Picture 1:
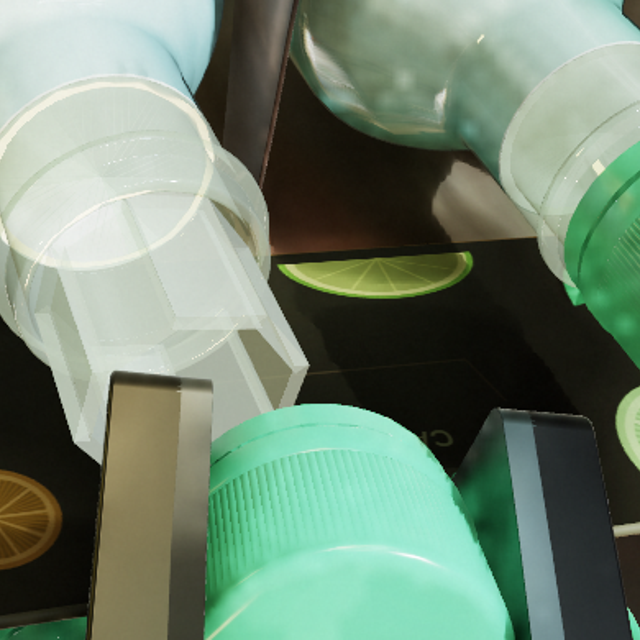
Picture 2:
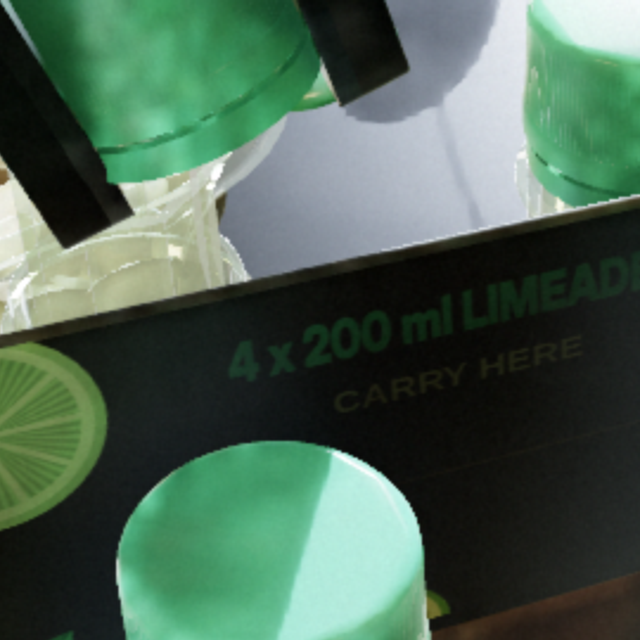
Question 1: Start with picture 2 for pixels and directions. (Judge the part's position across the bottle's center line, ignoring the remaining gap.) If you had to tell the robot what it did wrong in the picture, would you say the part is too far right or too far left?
I'd say it's too far right.

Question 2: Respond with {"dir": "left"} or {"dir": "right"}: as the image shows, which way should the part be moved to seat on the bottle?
{"dir": "left"}

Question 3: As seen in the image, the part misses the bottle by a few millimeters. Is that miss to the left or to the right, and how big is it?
To the right, 9 mm

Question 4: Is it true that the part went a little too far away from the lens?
No

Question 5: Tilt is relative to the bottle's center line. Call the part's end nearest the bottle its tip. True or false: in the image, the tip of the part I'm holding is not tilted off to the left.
True

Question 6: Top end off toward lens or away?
away
